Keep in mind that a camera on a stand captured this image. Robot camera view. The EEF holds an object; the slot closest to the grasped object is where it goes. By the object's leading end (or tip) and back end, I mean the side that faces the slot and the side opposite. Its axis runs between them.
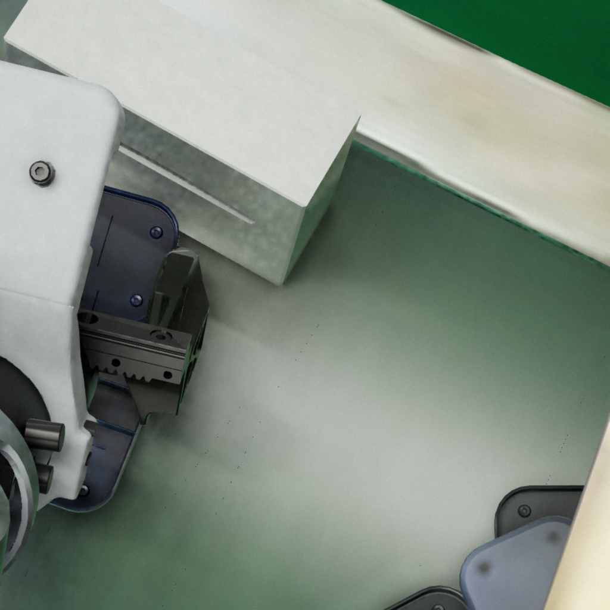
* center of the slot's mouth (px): [150, 163]
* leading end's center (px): [77, 178]
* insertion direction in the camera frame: [0.48, -0.82, 0.30]
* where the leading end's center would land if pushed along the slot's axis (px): [90, 156]
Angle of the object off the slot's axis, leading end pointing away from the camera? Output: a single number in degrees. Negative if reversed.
-1
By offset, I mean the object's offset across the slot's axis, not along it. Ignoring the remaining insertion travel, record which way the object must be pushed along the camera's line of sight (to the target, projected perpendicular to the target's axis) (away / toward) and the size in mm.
Toward, 25.7 mm
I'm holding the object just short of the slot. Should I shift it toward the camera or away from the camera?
I should shift it toward the camera.
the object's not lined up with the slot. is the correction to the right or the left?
to the right
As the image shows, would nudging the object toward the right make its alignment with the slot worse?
No
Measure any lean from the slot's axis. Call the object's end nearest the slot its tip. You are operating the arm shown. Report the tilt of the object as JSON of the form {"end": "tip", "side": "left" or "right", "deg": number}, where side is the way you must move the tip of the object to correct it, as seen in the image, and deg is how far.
{"end": "tip", "side": "right", "deg": 15}
